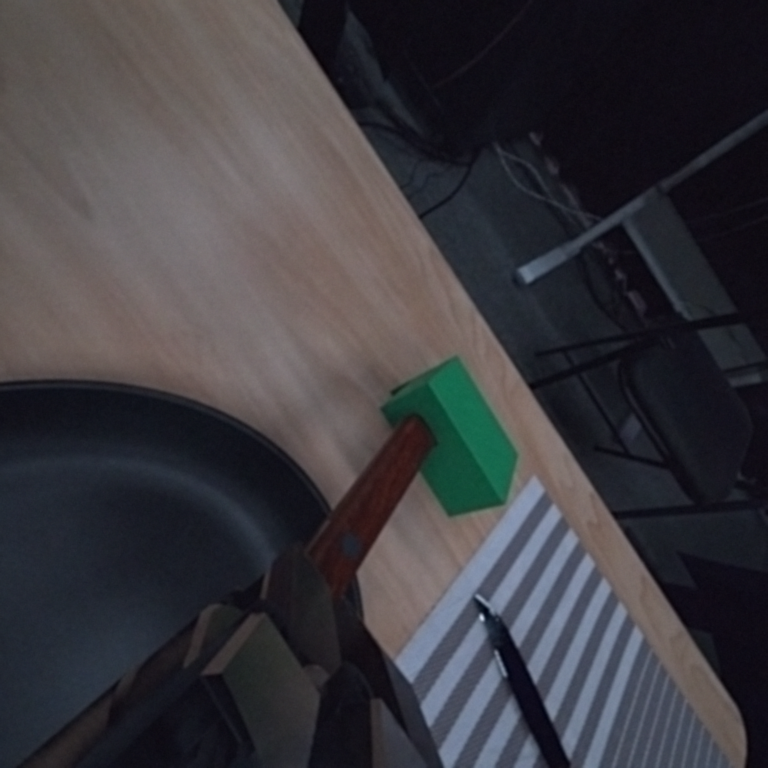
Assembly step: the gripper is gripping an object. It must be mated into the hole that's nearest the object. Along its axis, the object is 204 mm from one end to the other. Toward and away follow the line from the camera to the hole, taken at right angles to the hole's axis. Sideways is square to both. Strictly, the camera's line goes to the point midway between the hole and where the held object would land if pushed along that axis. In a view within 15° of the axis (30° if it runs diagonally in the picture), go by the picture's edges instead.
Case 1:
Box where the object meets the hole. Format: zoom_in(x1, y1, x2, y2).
zoom_in(270, 370, 480, 580)
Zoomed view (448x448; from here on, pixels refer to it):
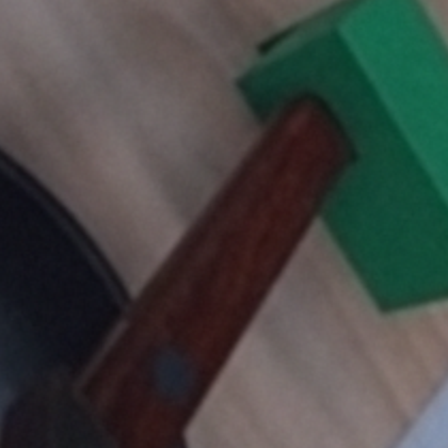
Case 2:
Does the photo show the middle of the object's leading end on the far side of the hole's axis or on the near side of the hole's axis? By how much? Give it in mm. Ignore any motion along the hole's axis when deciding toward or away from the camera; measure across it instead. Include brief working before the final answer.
Leading end at [316, 127], hole at [317, 132]
Gap along the axis ≈ 1.3 mm
Pushed straight in, it lands at [318, 124]
Its miss has a component of 7.4 px to the near side
Scale that way ≈ 3.97 px/mm
Offset = 7.4 / 3.97 = 1.9 mm
=> 1.9 mm to the near side
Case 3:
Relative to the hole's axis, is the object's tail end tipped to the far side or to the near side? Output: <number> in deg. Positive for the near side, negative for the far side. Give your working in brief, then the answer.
If it were straight, the object would be seen about 36° from end-on
It's seen about 41° from end-on
Its tail end leans 41 - 36 = 5° to the far side, so its leading end points to the near side
=> -5
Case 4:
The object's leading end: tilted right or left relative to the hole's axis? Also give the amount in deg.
4 deg left
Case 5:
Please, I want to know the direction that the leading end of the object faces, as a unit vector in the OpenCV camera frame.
[0.45, -0.44, 0.78]
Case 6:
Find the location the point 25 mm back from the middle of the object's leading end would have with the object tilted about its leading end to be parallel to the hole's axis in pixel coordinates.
[261, 193]
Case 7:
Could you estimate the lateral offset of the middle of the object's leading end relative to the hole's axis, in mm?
2.0
